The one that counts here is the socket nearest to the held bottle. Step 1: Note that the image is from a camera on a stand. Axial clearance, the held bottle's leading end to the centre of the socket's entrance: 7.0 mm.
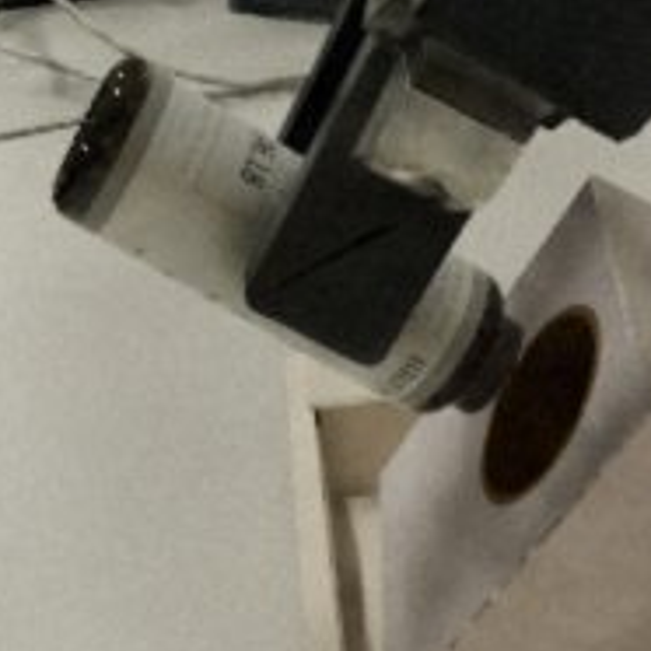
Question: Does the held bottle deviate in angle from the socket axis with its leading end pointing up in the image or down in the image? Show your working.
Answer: Leading end at (490,367)
50 mm back along its center line: (206,200)
If it were straight, that would be at (189,233)
The difference has a component of 35.9 px up in the image
At about 7.29 px/mm, that's 35.9 / 7.29 = 4.9 mm
Its back end leans asin(4.9 / 50) = 6° that way, so its leading end points down in the image
Answer: Down
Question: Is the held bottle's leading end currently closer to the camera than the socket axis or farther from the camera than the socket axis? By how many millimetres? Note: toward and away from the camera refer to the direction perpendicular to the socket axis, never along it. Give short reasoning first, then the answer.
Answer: Leading end at (490,367), socket at (537,405)
Gap along the axis ≈ 7.0 mm
Pushed straight in, it lands at (528,385)
Its miss has a component of 16.5 px farther from the camera
Scale that way ≈ 2.55 px/mm
Offset = 16.5 / 2.55 = 6.5 mm
Answer: 6.5 mm farther
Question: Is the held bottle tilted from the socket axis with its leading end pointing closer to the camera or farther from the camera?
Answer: Farther
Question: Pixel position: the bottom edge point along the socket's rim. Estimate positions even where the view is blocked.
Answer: (495,493)
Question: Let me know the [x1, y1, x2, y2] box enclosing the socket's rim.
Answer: [485, 314, 594, 496]
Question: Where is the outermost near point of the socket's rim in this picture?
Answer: (574,422)
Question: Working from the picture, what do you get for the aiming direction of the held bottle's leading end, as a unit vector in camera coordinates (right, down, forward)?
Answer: [0.84, 0.40, 0.36]
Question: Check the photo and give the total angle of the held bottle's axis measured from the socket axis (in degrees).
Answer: 6
